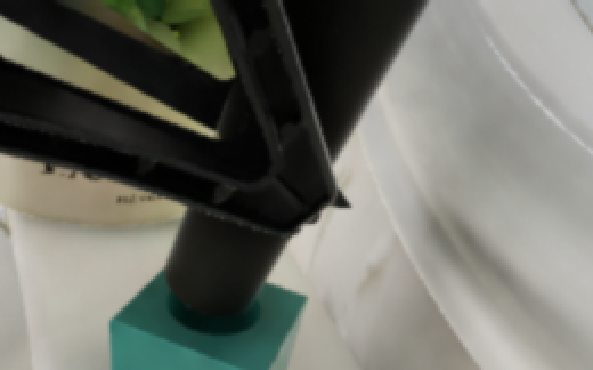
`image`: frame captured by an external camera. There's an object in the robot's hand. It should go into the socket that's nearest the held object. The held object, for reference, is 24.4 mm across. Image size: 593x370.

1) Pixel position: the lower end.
(209, 283)
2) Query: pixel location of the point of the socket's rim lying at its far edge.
(217, 278)
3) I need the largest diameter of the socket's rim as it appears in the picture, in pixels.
95 px
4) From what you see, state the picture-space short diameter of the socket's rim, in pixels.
57 px
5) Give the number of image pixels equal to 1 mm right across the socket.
3.8
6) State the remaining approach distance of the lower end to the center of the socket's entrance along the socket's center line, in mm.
5.9 mm
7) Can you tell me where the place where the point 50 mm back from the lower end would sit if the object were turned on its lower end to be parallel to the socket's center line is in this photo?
(236, 63)
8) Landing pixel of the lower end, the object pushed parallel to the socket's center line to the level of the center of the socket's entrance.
(207, 302)
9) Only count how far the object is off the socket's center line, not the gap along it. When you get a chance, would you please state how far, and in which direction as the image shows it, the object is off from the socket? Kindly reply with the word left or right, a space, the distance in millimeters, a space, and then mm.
left 2.0 mm
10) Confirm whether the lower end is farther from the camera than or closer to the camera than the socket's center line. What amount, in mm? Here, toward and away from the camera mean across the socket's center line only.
Farther, 0.6 mm
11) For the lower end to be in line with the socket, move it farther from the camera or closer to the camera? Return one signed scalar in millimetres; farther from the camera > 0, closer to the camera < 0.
-0.6
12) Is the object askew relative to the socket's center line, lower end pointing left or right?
Left
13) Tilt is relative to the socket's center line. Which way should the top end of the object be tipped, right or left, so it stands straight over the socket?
It should be tipped left.
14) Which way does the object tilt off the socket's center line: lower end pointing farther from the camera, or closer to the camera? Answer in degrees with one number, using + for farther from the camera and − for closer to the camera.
5
